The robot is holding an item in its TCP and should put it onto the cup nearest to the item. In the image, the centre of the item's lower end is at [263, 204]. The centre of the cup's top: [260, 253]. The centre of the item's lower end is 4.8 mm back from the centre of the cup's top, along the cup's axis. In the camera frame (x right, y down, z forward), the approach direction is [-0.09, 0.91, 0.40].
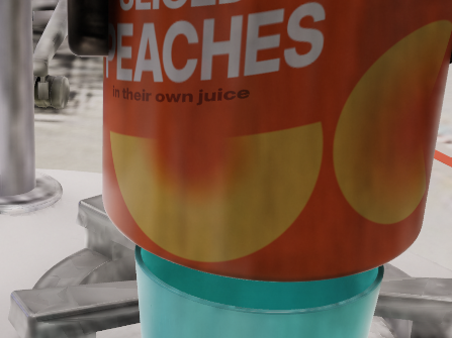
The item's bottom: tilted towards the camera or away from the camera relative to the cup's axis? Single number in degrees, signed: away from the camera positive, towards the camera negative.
4
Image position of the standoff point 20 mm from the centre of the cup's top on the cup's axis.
[268, 156]
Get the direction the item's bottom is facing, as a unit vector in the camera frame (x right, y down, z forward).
[-0.10, 0.88, 0.47]
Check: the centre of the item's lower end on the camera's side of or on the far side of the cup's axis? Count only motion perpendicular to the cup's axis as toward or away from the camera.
far side
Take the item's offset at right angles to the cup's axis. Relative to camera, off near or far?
Far
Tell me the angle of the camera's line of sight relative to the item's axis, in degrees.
64°
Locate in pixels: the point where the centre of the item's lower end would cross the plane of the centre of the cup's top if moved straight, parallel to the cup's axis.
[262, 226]
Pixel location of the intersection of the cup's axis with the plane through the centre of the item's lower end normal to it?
[262, 230]
